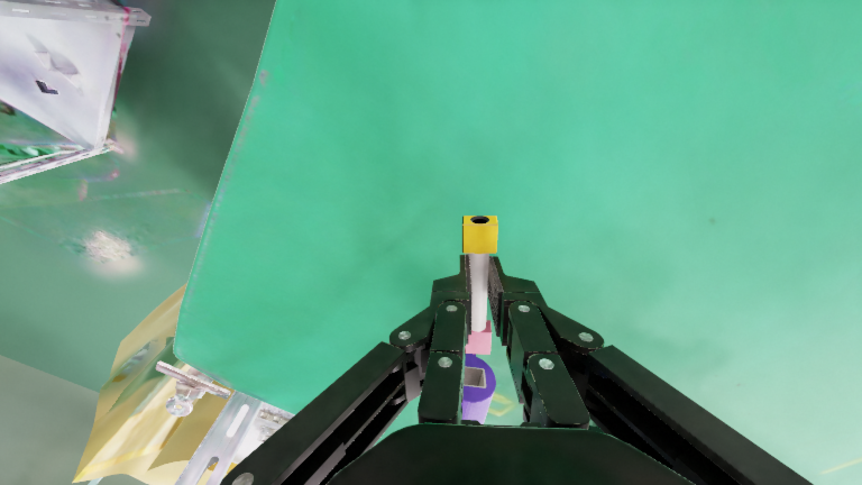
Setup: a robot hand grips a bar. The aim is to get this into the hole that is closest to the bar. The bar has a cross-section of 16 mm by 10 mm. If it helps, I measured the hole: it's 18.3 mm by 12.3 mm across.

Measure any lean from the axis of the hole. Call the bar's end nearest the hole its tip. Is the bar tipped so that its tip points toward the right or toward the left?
Its tip points toward the right.
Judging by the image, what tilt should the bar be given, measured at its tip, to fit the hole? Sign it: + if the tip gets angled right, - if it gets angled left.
-9°
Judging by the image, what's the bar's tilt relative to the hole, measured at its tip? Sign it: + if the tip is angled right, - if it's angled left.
9°
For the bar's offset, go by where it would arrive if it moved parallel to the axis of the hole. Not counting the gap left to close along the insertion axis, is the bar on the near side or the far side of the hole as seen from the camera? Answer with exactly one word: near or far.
far
